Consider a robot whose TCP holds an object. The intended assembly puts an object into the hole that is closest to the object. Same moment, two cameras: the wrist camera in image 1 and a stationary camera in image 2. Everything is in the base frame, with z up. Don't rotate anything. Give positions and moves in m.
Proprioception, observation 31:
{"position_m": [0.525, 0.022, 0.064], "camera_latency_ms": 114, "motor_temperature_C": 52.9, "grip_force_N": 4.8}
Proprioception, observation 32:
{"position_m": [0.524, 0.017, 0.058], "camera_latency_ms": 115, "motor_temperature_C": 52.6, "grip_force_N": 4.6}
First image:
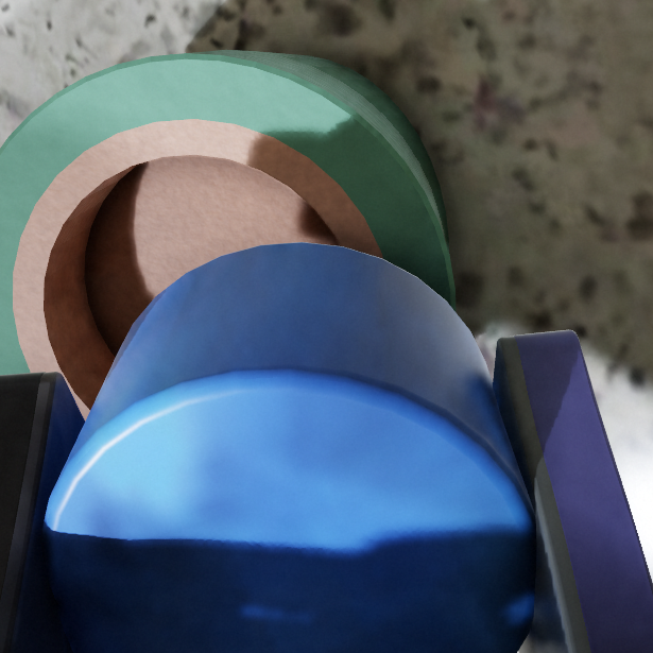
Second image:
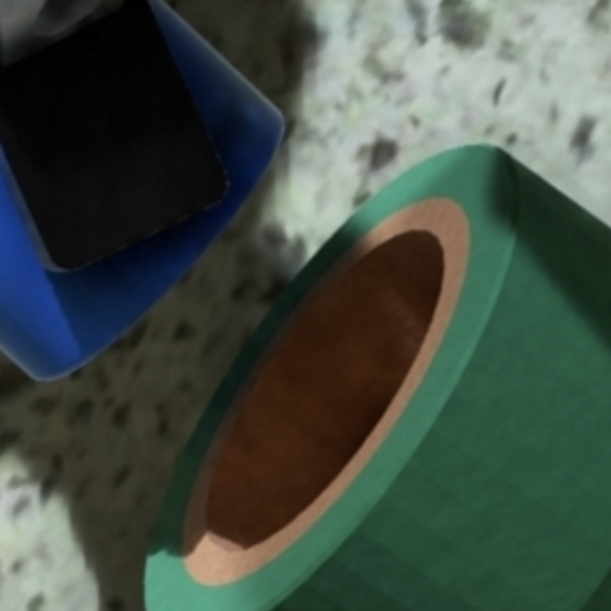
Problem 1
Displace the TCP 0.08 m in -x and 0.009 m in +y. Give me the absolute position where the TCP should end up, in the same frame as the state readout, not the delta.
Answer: [0.444, 0.026, 0.058]
